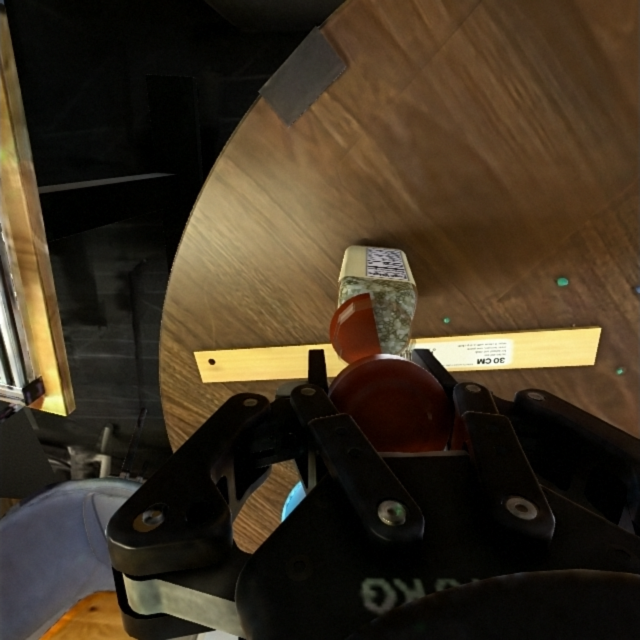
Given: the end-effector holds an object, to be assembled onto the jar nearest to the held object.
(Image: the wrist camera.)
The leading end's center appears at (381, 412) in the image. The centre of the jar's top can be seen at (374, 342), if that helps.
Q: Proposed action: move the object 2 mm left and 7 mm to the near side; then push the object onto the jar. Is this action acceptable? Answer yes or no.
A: No. Swing the object's back end 10 degrees left and 21 degrees to the far side, pivoting on its leading end. Then make that move, and slide it straight on.
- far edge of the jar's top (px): (375, 376)
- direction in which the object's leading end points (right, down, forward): [-0.04, -0.06, 1.00]
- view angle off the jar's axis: 28 degrees
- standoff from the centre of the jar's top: 43 mm
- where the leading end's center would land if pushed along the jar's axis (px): (378, 354)
